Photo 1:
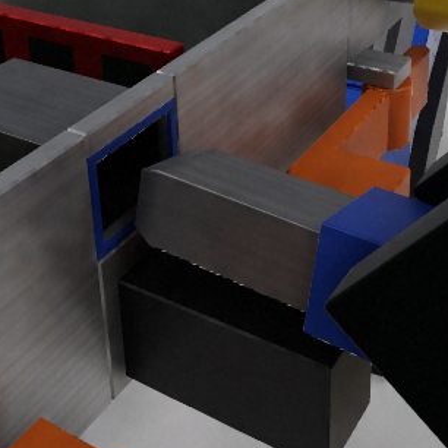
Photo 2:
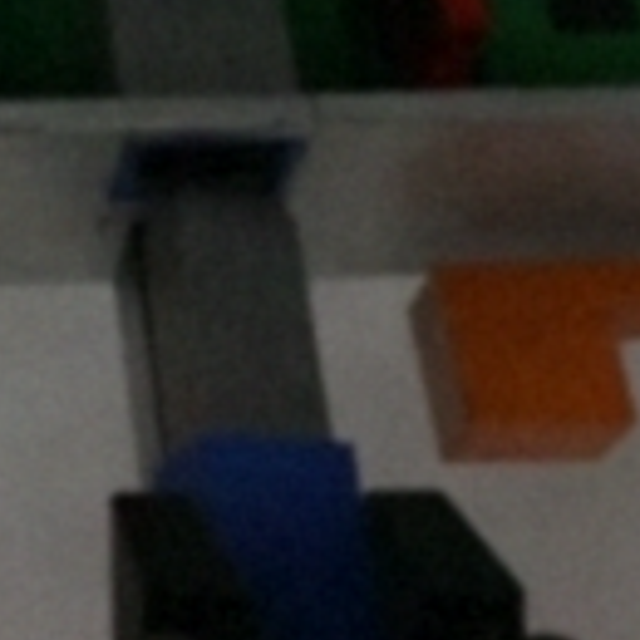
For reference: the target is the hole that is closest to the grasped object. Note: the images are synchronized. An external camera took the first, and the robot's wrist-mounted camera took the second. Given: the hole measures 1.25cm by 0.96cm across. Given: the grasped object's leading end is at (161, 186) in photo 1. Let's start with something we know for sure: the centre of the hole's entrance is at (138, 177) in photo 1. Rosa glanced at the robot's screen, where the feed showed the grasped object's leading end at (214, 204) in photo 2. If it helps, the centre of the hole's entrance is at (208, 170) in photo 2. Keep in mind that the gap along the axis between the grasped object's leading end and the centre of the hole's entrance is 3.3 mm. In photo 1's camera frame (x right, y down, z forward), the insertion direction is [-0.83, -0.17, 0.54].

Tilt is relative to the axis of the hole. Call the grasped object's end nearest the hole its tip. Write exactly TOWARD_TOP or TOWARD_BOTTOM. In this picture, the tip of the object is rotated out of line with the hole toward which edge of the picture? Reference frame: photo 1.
TOWARD_TOP
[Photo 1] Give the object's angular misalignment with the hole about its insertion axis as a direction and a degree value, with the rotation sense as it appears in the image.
clockwise 14 deg
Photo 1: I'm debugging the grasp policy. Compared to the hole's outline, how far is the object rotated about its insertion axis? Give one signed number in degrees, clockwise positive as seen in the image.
14°
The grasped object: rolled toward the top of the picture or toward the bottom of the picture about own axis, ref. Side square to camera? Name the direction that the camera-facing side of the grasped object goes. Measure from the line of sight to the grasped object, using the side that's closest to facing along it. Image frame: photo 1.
down
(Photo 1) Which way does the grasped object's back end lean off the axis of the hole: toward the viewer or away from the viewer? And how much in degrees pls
away, 1°
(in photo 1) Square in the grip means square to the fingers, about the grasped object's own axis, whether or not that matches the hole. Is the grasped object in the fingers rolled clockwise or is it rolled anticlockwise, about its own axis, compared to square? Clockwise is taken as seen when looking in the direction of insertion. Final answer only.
clockwise
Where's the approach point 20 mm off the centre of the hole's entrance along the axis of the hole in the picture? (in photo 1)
(286, 226)
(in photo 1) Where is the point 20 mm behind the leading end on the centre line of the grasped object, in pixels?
(313, 245)
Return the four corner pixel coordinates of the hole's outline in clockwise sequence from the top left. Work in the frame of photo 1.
(100, 165), (167, 116), (172, 187), (108, 241)
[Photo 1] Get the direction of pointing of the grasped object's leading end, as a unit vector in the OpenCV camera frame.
[-0.82, -0.21, 0.53]
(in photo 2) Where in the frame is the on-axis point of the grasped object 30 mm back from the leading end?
(263, 537)
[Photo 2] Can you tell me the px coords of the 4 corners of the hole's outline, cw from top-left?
(146, 148), (286, 146), (267, 191), (132, 194)
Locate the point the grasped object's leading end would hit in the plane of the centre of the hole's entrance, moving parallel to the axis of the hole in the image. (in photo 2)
(208, 172)
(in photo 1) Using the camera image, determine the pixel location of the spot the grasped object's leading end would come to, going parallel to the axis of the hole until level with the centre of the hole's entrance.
(139, 179)
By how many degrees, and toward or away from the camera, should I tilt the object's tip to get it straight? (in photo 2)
2 degrees, away from the camera.
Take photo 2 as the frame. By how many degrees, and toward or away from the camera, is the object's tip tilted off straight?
2 degrees, toward the camera.
